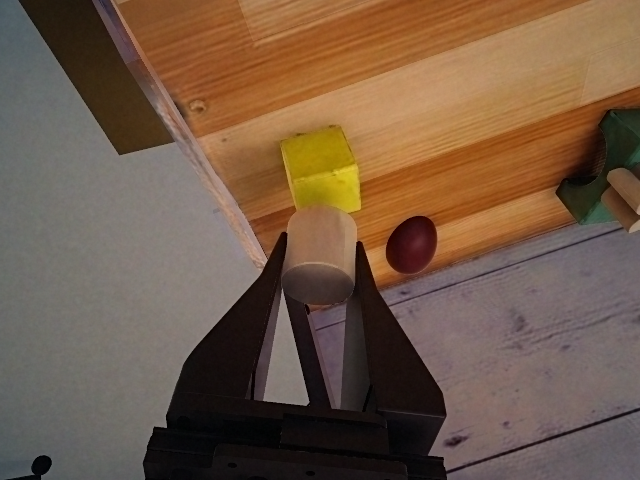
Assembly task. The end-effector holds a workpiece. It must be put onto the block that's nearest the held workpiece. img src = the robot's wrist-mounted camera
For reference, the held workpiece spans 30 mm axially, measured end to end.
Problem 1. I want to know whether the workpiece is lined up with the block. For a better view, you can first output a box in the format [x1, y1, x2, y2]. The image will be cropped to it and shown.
[230, 130, 400, 300]
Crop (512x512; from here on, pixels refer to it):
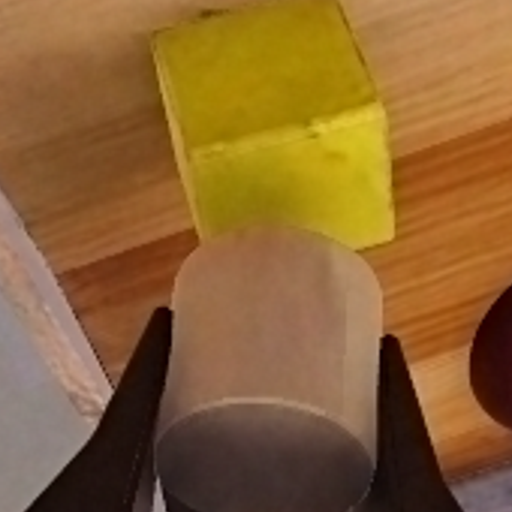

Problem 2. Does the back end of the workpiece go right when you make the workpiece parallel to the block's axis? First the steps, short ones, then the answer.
Leading end at (278, 293)
20 mm back along its center line: (268, 407)
If it were straight, that would be at (315, 404)
The difference has a component of 45.1 px left
At about 7.64 px/mm, that's 45.1 / 7.64 = 5.9 mm
Its back end leans asin(5.9 / 20) = 17° that way, so its leading end points right
Answer: Yes

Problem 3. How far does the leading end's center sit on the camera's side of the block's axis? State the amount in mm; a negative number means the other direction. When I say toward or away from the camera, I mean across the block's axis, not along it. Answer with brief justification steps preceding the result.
Leading end at (278, 293), block at (297, 204)
Gap along the axis ≈ 16.4 mm
Pushed straight on, it lands at (251, 211)
Its miss has a component of 8.1 px towards the camera
Scale that way ≈ 4.68 px/mm
Offset = 8.1 / 4.68 = 1.7 mm
Answer: 1.7

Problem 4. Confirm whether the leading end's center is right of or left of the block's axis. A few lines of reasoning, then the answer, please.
Leading end at (278, 293), block at (297, 204)
Gap along the axis ≈ 16.4 mm
Pushed straight on, it lands at (251, 211)
Its miss has a component of 45.8 px left
Scale that way ≈ 6.83 px/mm
Offset = 45.8 / 6.83 = 6.7 mm
Answer: Left
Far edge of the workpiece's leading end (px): (300, 358)
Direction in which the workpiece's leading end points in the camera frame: [0.07, -0.76, 0.64]
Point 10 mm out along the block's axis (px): (314, 252)
